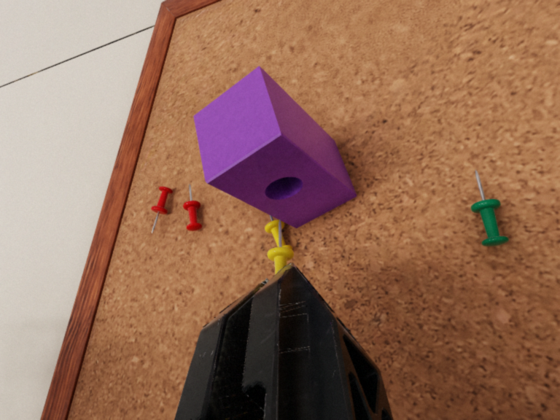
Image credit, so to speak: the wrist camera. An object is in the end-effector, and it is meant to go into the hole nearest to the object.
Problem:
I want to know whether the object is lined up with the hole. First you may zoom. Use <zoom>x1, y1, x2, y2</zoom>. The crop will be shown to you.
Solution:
<zoom>210, 160, 340, 290</zoom>
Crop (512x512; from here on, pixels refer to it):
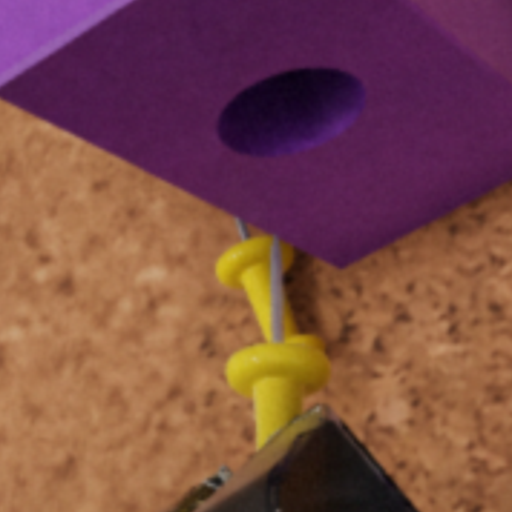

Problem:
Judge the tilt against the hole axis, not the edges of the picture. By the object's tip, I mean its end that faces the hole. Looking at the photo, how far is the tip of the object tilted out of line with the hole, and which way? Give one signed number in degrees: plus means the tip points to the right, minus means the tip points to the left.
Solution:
13°

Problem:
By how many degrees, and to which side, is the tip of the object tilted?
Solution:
13° to the right

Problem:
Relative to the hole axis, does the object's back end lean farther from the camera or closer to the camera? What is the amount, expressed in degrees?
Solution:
2° closer

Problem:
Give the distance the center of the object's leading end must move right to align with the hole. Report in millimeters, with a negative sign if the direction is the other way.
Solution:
+4

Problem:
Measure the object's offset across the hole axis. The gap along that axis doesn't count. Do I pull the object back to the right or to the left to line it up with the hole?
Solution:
right

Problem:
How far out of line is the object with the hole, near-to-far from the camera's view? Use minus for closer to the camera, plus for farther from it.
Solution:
+3 mm

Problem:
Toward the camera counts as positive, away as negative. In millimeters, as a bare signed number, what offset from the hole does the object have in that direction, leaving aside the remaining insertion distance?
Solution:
-3
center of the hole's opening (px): (292, 113)
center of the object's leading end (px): (275, 233)
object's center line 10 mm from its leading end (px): (278, 346)
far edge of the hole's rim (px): (301, 151)
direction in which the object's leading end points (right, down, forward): [-0.02, -0.86, 0.51]
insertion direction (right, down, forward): [-0.24, -0.84, 0.49]
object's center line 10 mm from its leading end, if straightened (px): (306, 343)
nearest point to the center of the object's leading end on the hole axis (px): (318, 203)
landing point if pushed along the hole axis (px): (250, 144)
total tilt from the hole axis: 13°
